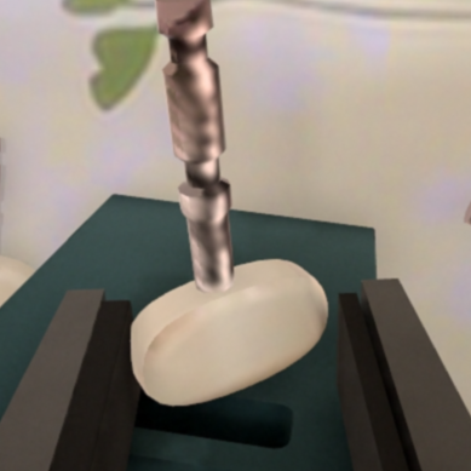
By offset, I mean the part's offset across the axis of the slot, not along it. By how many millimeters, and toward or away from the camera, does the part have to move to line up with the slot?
2.9 mm toward the camera.
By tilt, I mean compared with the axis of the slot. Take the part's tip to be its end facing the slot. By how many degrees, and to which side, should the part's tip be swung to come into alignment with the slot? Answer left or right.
10 degrees, left
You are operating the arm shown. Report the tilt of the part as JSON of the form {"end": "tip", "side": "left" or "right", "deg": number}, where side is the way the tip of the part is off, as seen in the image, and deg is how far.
{"end": "tip", "side": "right", "deg": 10}
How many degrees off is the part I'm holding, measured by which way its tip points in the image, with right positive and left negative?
10°
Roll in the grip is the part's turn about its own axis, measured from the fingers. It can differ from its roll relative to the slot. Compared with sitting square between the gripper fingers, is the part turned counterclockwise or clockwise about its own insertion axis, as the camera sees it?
Counterclockwise
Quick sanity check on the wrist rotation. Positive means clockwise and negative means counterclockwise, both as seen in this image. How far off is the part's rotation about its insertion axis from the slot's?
-36°
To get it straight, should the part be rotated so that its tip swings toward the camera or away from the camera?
Toward the camera
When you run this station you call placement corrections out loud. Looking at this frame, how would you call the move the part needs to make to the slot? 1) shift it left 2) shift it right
1
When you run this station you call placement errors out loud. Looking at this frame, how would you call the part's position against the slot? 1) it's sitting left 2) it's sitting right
2
